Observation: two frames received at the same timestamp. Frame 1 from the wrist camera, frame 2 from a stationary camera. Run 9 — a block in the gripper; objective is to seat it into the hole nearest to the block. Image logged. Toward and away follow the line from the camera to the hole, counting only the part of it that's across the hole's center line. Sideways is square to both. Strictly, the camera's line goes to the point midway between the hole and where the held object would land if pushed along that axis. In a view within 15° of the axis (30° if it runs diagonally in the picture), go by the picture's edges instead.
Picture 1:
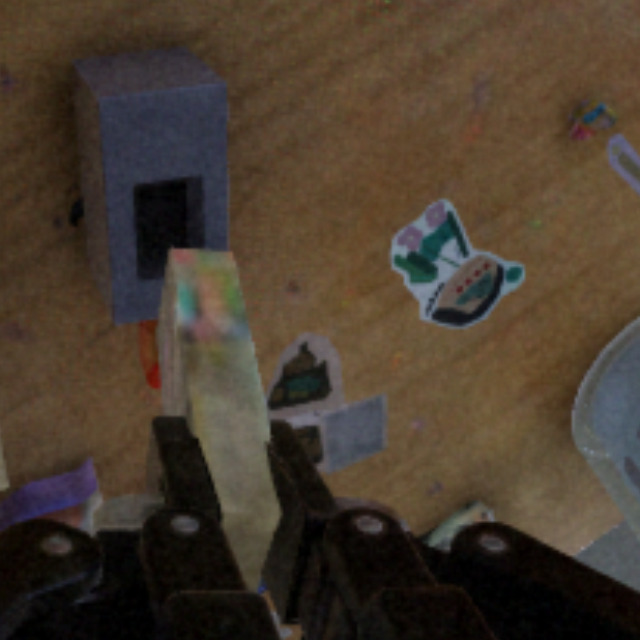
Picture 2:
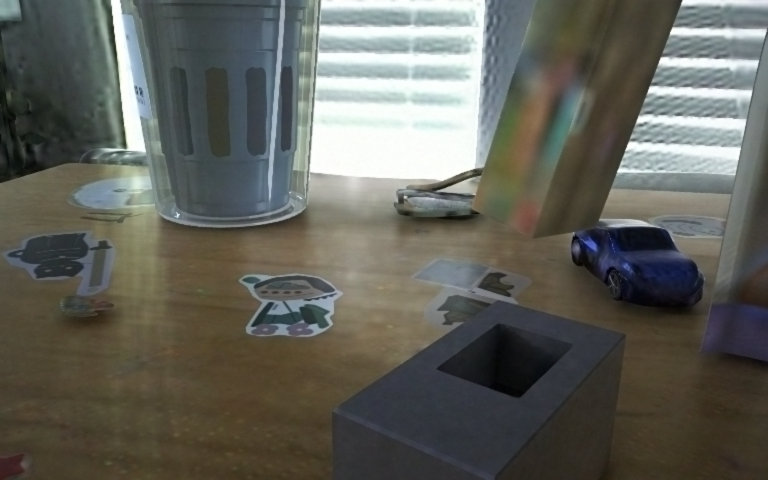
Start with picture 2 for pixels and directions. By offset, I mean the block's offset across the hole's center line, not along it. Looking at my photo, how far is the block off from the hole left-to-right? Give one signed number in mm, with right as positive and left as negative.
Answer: +3.2 mm

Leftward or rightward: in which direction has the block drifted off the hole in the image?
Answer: Rightward

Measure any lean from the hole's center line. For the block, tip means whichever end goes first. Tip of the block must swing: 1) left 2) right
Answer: 2
